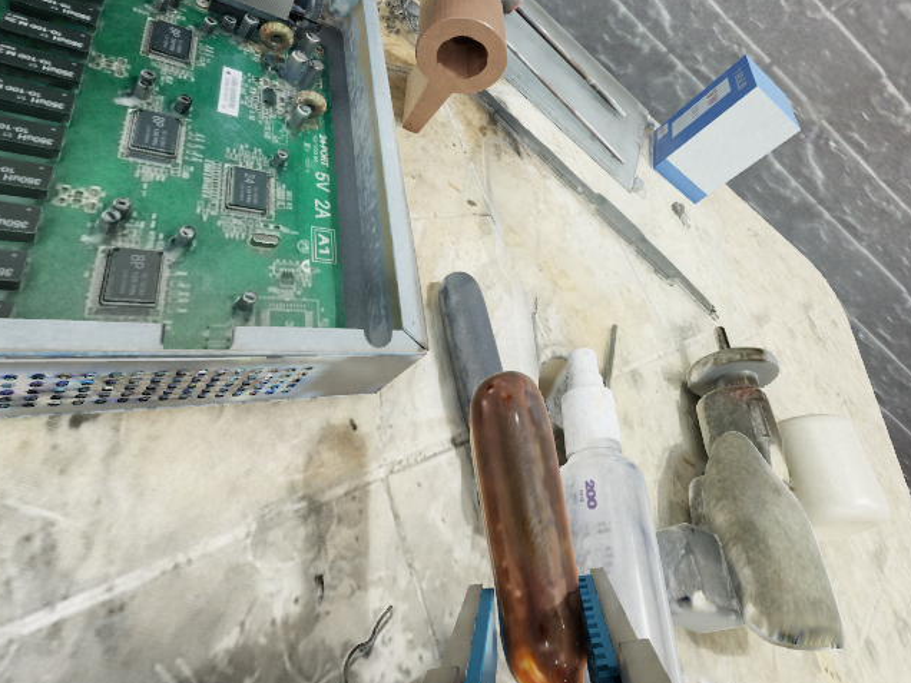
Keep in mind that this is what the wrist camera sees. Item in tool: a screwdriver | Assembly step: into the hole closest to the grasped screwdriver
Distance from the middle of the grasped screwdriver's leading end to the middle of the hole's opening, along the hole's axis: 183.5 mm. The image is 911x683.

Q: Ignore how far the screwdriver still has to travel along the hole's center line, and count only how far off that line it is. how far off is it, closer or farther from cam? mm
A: closer, 3.9 mm
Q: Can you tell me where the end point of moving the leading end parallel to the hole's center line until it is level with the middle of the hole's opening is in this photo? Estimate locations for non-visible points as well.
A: (483, 52)
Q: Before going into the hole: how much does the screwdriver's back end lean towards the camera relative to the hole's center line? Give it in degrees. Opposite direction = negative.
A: -3
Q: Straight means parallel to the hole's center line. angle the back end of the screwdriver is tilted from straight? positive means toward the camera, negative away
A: -3°
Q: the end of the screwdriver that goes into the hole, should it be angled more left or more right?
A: right
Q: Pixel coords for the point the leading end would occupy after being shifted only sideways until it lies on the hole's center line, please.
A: (465, 383)
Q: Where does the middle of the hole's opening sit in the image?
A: (462, 58)
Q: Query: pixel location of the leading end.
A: (500, 375)
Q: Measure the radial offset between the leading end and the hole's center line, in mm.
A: 12.3
